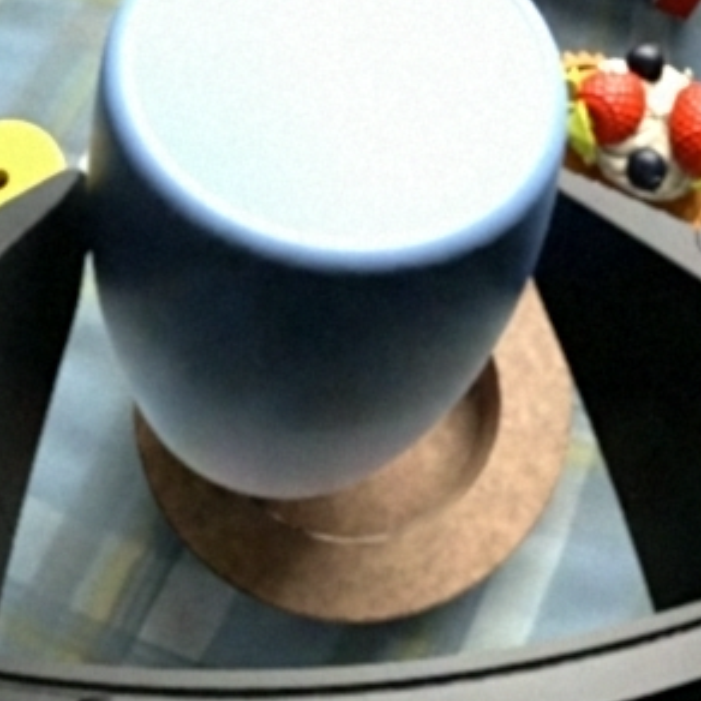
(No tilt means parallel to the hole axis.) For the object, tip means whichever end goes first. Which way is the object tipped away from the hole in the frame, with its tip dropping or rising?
dropping

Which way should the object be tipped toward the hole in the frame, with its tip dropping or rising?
rising

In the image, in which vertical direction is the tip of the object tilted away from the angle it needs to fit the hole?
Down

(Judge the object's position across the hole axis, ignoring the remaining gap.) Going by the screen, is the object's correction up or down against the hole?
The correction is down on the screen.

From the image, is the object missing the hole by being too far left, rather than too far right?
Yes

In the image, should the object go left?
No
